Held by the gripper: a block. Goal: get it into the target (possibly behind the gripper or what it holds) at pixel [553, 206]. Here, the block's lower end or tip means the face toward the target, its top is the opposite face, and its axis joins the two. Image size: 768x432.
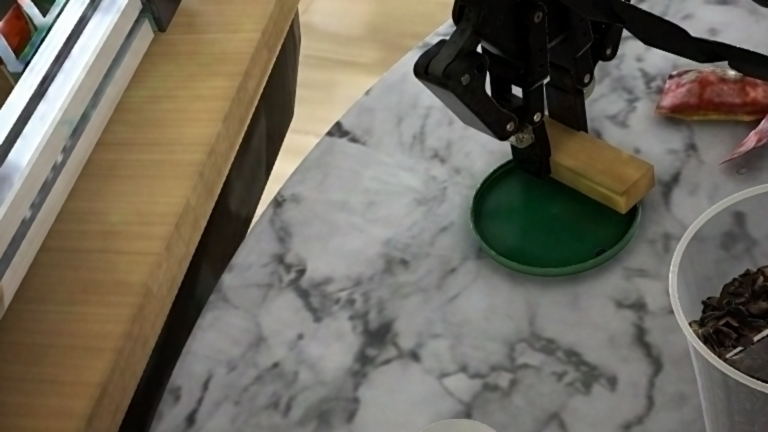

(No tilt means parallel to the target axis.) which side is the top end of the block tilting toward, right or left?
left

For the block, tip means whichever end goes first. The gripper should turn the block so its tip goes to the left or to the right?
So the tip goes to the left.

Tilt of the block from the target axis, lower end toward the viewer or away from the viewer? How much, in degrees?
toward, 1 deg

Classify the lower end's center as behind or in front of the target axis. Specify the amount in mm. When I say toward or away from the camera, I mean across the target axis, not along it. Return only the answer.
behind, 20 mm

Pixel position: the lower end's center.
[582, 171]

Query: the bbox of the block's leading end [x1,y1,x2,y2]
[512, 131, 656, 215]

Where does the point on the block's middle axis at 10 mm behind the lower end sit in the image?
[580, 157]

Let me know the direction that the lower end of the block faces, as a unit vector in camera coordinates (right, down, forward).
[0.22, 0.70, 0.68]

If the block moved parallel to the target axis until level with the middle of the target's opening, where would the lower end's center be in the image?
[582, 174]
